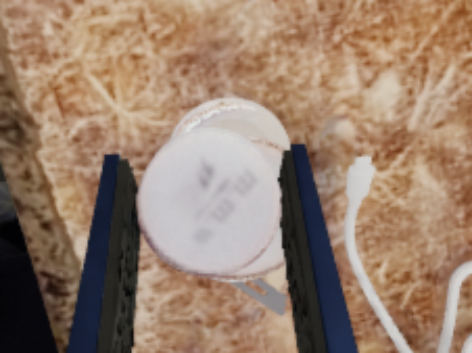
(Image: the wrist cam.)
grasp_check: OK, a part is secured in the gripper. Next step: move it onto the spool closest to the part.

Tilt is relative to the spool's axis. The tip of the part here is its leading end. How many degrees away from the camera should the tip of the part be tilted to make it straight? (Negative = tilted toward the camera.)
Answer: -10°

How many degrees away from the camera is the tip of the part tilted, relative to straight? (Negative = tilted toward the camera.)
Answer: 10°

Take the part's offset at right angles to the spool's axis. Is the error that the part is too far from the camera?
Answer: No

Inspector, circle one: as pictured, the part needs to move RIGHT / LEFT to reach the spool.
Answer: Right

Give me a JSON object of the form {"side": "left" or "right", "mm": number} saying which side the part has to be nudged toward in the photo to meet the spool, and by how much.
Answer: {"side": "right", "mm": 8}

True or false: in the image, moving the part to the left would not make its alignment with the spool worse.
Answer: False
